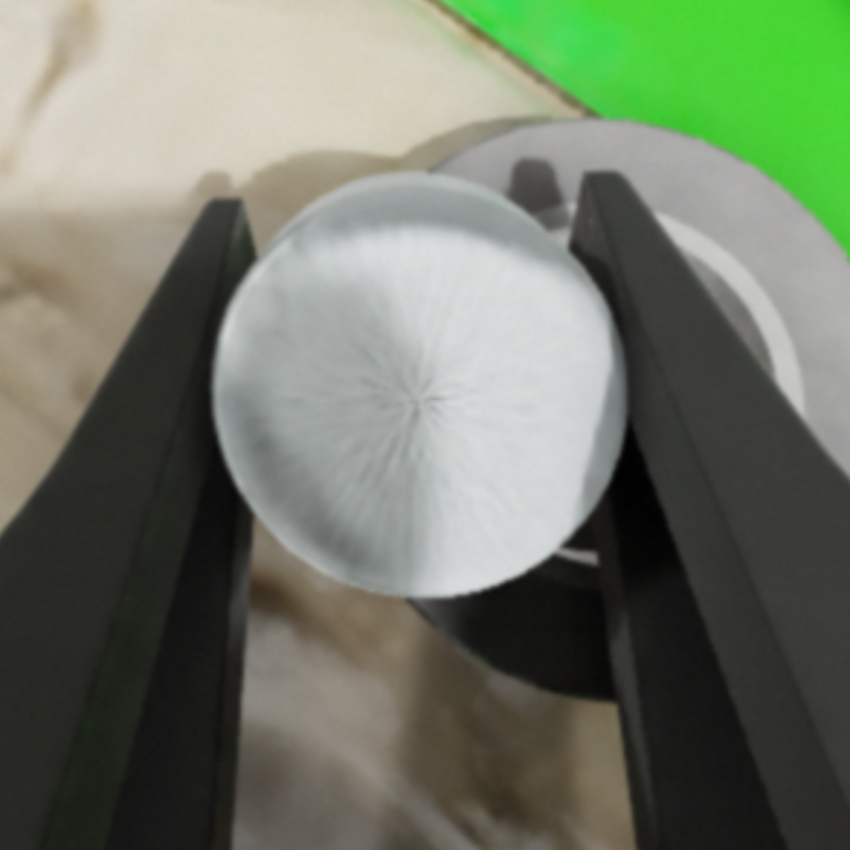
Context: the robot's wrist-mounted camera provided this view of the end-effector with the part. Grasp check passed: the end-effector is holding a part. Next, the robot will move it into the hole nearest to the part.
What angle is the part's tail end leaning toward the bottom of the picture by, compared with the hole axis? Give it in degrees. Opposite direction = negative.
17

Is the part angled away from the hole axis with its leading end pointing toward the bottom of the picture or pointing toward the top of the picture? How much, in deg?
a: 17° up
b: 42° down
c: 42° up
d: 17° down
a

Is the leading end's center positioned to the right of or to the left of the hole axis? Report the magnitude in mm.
19 mm left

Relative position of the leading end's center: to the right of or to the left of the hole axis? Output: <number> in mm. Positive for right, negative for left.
-19

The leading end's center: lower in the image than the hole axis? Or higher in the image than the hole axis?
higher
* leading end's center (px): (411, 345)
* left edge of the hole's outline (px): (438, 388)
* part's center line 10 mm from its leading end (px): (414, 372)
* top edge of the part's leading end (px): (407, 171)
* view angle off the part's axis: 12°

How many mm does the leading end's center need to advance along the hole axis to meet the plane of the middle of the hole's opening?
Can't tell exactly when looking along the axis: about 6 to 17 mm. A look from the side would settle it.
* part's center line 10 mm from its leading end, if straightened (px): (414, 336)
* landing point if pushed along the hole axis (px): (409, 353)
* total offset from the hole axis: 19 mm
